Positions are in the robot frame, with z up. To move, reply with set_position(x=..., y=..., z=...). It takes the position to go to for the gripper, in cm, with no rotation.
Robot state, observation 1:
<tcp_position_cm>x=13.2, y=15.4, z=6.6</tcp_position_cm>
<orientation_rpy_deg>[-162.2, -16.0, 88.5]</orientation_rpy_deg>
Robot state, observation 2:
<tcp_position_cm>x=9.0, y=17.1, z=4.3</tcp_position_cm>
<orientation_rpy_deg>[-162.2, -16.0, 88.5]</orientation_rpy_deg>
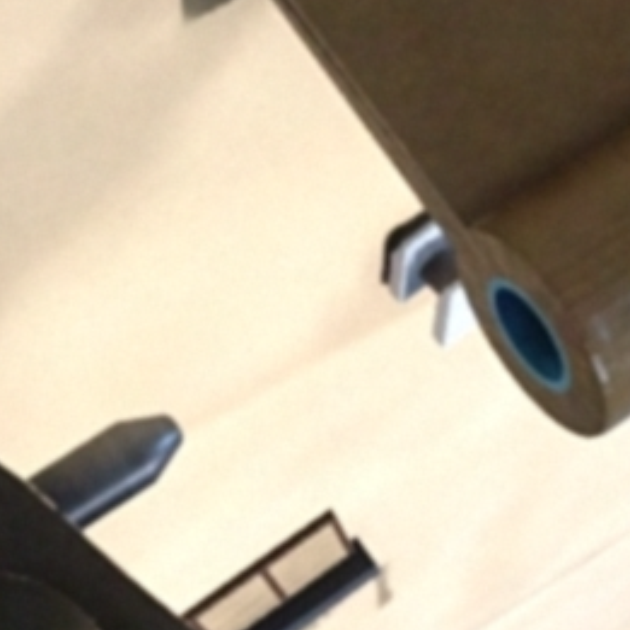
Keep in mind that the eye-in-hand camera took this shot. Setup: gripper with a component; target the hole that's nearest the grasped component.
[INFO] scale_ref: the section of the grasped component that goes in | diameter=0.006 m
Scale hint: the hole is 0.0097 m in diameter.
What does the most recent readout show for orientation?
[-162.2, -16.0, 88.5]
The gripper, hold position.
set_position(x=9.0, y=17.1, z=4.3)
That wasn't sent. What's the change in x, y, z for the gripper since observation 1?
x=-4.2, y=1.7, z=-2.3
